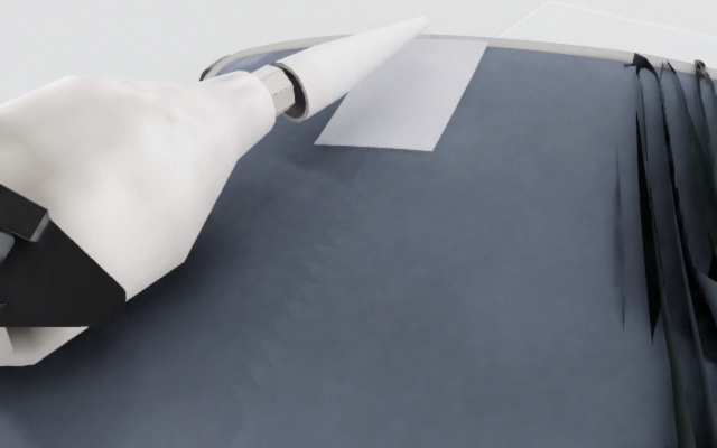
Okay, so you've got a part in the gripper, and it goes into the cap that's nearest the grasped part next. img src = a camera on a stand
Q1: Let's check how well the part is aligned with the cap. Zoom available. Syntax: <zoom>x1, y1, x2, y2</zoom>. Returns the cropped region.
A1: <zoom>90, 0, 350, 260</zoom>
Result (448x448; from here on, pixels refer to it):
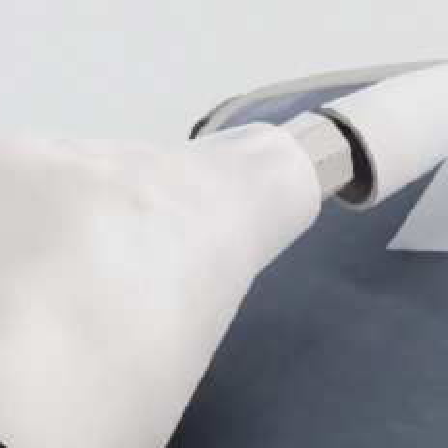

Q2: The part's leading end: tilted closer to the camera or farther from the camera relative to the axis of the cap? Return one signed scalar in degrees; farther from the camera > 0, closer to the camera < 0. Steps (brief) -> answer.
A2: If it were straight, the part would be seen about 58° from end-on
It's seen about 52° from end-on
Its back end leans 58 - 52 = 6° closer to the camera, so its leading end points farther from the camera
So: 6

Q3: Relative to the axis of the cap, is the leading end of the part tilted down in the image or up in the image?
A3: Up

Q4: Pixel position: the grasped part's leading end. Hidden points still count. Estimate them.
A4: (322, 151)

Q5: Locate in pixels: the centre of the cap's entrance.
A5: (340, 160)

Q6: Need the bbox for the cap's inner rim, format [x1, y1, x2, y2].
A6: [309, 115, 372, 203]

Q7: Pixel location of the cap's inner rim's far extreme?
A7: (317, 171)

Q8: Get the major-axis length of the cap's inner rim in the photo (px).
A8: 96 px

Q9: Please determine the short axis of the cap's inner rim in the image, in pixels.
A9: 51 px

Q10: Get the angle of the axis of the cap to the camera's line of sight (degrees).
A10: 57°

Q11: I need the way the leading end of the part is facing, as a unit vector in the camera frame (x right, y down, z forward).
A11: [0.62, -0.49, 0.61]

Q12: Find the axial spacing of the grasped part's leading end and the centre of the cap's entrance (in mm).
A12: 1.5 mm

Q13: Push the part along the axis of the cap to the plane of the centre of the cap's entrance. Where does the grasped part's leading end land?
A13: (330, 147)

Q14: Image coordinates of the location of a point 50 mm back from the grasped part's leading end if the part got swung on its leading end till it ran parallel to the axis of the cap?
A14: (8, 310)
